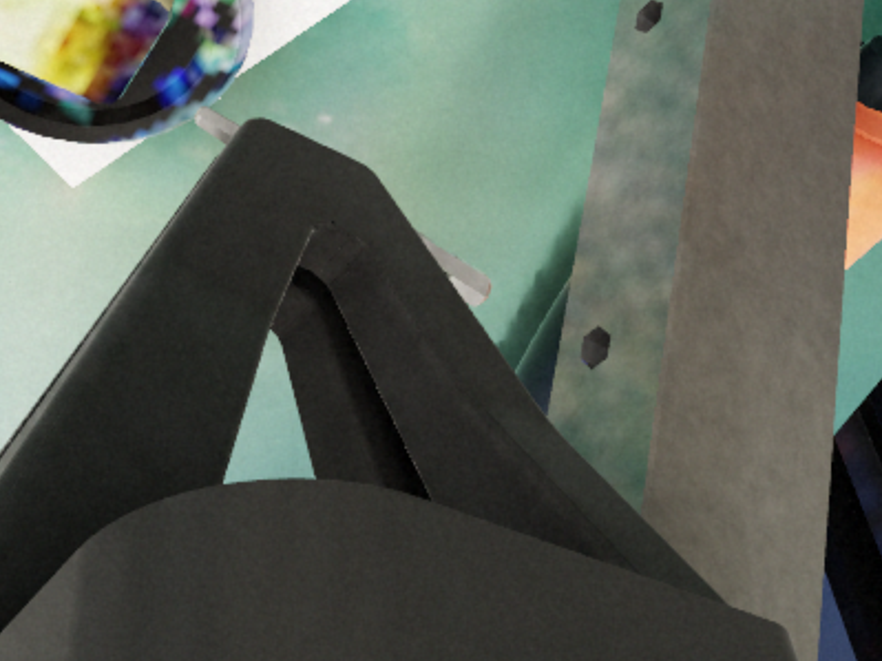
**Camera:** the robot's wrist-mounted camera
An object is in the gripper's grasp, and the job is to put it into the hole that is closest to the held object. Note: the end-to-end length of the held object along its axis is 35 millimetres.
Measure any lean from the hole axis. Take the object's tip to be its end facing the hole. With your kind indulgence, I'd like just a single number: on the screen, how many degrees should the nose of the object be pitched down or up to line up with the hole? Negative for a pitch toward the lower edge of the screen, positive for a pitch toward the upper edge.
+4.4°
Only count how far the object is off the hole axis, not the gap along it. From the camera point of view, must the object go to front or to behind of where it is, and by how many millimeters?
To front, 2.4 mm
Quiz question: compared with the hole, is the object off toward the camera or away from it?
Away from it
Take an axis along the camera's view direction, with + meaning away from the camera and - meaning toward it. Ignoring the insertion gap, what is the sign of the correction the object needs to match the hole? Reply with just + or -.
-
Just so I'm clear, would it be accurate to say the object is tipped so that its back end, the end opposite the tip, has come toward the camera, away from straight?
No
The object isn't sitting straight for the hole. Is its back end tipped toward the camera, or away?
Away
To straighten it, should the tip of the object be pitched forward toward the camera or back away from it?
The tip should be pitched back away from the camera.
